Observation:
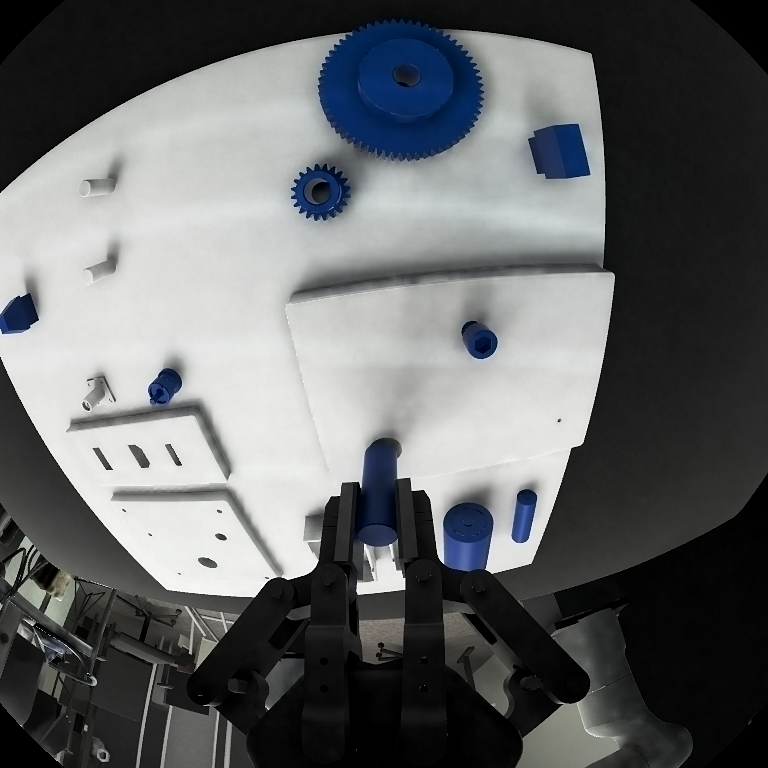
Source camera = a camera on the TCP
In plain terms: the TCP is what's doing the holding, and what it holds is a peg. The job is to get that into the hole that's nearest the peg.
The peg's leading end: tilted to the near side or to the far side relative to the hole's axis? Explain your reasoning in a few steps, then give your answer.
If it were straight, the peg would be seen about 42° from end-on
It's seen about 41° from end-on
Its rear end leans 42 - 41 = 1° to the near side, so its leading end points to the far side
=> far side
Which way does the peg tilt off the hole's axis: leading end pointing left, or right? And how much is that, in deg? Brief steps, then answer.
Leading end at [380, 455]
30 mm back along its center line: [379, 500]
If it were straight, that would be at [385, 501]
The difference has a component of 6.3 px left
At about 2.35 px/mm, that's 6.3 / 2.35 = 2.7 mm
Its rear end leans asin(2.7 / 30) = 5° that way, so its leading end points right
=> right, 5 degrees
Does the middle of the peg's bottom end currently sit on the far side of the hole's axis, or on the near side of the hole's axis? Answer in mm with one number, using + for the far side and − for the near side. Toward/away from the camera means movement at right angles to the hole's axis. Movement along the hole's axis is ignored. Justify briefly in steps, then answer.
Leading end at [380, 455], hole at [385, 450]
Gap along the axis ≈ 3.9 mm
Pushed straight in, it lands at [380, 450]
Its miss has a component of 1.4 px to the near side
Scale that way ≈ 1.49 px/mm
Offset = 1.4 / 1.49 = 0.9 mm
=> -0.9
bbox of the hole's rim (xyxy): [368, 437, 402, 462]
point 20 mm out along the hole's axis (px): [388, 479]
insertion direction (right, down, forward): [-0.07, -0.50, 0.86]
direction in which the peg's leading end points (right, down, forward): [0.02, -0.48, 0.87]
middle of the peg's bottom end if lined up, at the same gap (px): [386, 455]
